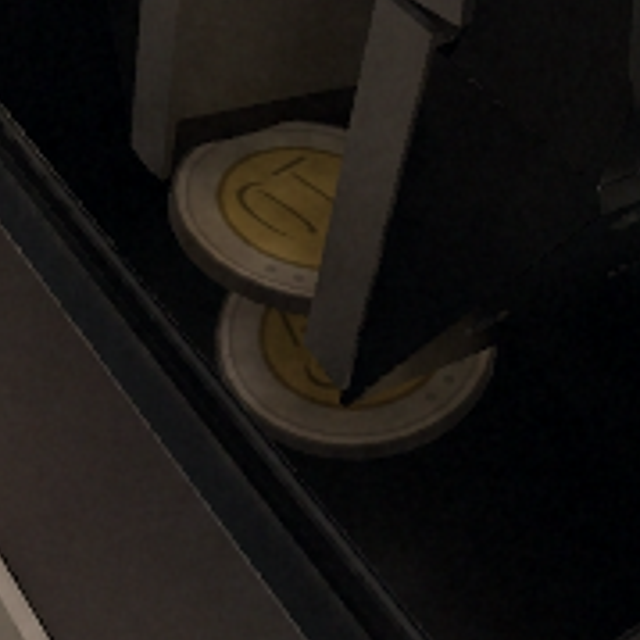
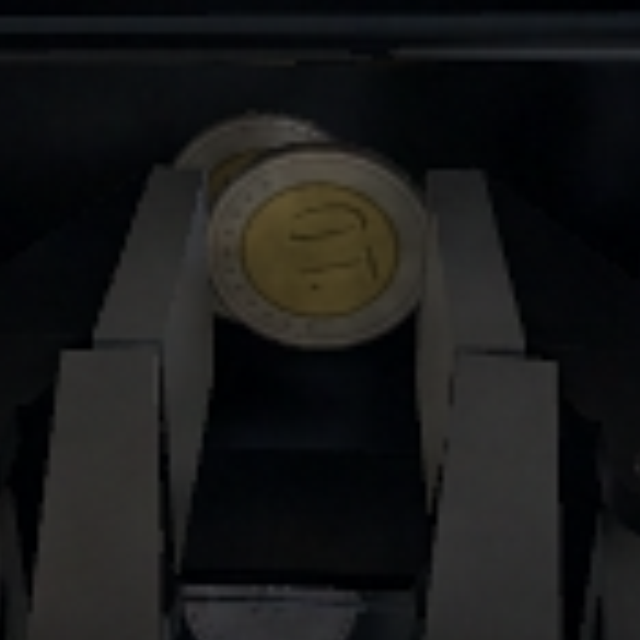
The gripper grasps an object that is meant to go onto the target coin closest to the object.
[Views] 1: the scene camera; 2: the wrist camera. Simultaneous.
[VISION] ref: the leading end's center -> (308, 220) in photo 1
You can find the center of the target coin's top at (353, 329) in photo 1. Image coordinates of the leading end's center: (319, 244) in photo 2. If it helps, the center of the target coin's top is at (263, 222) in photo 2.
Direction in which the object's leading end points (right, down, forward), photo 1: [-0.08, 0.71, 0.70]
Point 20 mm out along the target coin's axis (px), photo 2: (250, 263)
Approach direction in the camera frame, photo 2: [0.07, -0.23, 0.97]
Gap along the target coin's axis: 9.5 mm
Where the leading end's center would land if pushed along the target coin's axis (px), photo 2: (321, 226)
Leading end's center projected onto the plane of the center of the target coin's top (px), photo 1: (314, 282)
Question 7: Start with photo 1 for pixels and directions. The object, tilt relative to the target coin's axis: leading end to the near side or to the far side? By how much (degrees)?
10 degrees to the near side
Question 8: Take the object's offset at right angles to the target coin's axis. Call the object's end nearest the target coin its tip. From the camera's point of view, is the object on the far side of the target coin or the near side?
The far side
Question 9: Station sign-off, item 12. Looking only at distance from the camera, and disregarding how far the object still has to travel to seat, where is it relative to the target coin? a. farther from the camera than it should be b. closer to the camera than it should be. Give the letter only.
a
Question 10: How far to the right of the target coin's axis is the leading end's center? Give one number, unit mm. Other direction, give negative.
-3.3
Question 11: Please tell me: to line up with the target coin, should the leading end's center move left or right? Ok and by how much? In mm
3.3 mm right
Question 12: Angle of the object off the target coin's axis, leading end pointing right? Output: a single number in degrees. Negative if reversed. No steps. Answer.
-15
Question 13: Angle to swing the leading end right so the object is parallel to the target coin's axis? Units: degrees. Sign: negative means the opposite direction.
15
